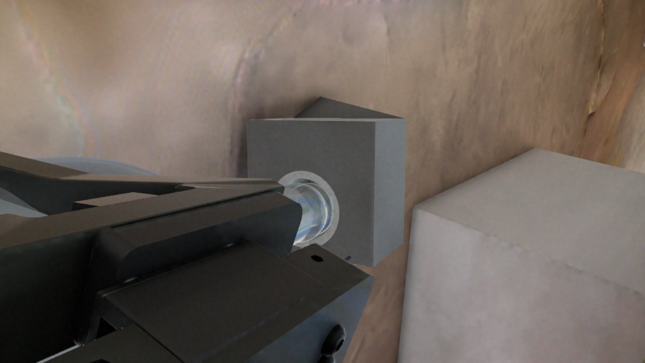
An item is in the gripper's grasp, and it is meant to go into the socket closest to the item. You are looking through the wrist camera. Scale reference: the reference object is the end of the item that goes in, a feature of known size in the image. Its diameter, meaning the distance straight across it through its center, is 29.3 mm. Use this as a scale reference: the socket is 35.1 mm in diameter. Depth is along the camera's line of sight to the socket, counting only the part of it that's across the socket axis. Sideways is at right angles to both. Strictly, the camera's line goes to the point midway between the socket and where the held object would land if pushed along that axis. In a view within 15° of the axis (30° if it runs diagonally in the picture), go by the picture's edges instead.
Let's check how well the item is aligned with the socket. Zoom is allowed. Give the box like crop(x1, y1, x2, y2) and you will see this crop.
crop(220, 120, 390, 290)
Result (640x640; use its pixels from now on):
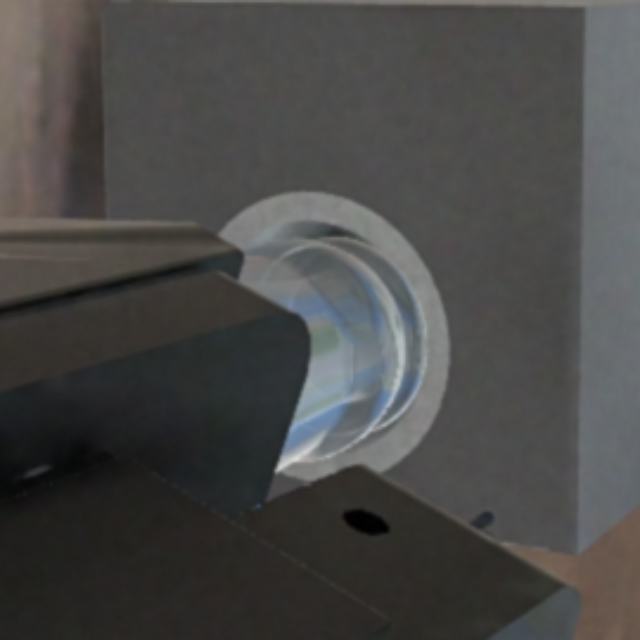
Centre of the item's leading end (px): (349, 333)
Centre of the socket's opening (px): (314, 339)
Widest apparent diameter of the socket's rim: 238 px
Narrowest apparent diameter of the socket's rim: 203 px
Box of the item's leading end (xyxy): [270, 238, 432, 427]
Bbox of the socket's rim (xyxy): [212, 221, 422, 455]
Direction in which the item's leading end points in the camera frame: [0.52, -0.11, 0.85]
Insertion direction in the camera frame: [0.45, -0.14, 0.88]
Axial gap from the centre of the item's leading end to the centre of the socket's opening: 13.7 mm
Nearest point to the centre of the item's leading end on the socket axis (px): (267, 357)
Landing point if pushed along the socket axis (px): (393, 315)
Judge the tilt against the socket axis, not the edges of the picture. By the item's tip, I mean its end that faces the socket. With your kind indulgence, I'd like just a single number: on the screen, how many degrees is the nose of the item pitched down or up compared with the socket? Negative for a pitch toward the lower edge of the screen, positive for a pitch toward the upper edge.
-3°
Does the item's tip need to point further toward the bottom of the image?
No
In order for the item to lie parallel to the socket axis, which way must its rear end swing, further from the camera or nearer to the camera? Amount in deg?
Nearer, 4°
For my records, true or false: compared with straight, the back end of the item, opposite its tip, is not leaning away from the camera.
False
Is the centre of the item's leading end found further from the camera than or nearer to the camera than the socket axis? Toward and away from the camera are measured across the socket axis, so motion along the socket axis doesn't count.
Nearer
